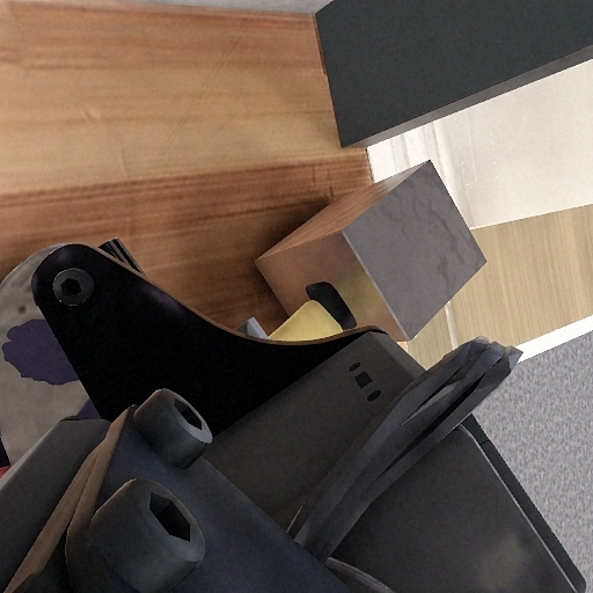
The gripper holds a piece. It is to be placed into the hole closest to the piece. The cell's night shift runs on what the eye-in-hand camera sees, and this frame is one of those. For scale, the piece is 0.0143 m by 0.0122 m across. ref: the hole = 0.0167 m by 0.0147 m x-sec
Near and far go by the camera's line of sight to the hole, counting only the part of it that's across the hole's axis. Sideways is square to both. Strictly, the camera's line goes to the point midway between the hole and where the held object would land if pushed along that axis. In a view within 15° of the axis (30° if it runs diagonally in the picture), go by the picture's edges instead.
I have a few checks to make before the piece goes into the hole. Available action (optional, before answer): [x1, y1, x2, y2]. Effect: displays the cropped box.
[290, 270, 410, 390]
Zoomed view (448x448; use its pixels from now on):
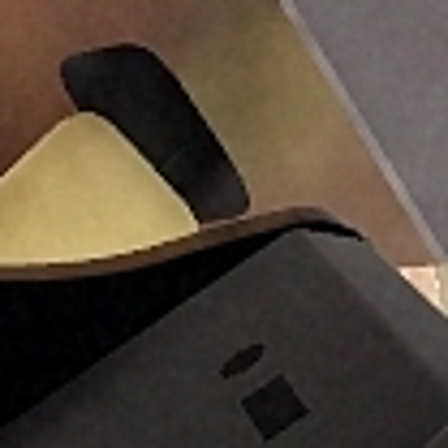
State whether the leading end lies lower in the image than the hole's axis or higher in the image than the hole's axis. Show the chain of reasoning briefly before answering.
Leading end at (131, 181), hole at (153, 136)
Gap along the axis ≈ 3.8 mm
Pushed straight in, it lands at (163, 153)
Its miss has a component of 19.5 px down in the image
Scale that way ≈ 12.77 px/mm
Offset = 19.5 / 12.77 = 1.5 mm
Answer: lower
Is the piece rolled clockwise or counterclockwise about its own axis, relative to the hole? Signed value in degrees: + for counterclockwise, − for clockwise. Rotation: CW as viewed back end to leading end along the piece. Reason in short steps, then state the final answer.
Across its leading end, its midline runs from (73, 118) to (191, 245)
Matched to the hole, that would run from (86, 110) to (176, 251)
So it's rolled about 20° counterclockwise
Answer: 20
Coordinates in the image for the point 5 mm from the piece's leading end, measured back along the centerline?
(89, 219)
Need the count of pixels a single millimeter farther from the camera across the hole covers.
6.8
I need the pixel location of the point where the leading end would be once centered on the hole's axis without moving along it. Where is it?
(122, 164)
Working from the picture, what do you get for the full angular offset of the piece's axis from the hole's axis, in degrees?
1
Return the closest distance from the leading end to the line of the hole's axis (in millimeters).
1.7
